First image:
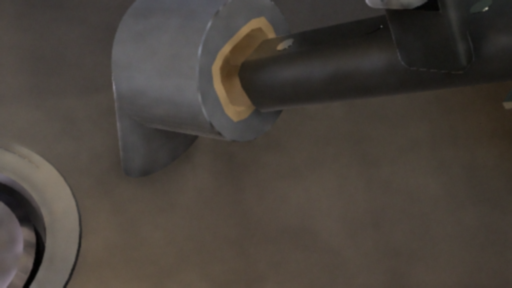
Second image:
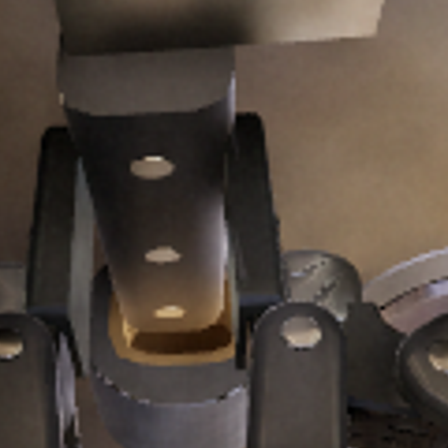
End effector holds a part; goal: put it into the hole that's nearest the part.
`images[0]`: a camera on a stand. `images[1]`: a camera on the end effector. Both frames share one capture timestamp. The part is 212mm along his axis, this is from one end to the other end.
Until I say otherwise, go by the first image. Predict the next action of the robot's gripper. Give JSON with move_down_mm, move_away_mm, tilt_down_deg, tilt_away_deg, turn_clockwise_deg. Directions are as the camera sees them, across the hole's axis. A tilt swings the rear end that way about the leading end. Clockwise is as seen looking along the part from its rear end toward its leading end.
{"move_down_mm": -1.6, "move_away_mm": -3.9, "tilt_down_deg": 11, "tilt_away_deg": 9, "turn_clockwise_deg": 0}
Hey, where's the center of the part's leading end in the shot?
(265, 74)
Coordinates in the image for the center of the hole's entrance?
(249, 68)
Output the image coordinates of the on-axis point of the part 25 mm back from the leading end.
(314, 66)
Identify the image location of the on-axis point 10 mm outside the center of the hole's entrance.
(270, 70)
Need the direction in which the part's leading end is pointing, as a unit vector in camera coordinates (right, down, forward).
[-0.66, 0.06, 0.75]
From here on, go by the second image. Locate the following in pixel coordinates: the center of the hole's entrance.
(179, 315)
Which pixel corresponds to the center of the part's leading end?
(171, 295)
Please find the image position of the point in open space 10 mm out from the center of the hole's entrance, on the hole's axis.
(178, 296)
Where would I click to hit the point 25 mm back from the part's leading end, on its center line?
(166, 263)
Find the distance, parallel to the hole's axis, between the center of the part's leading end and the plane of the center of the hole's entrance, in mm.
5 mm
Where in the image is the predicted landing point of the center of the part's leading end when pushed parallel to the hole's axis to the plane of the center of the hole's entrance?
(172, 304)
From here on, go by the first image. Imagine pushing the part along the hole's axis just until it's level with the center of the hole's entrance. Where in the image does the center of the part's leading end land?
(255, 73)
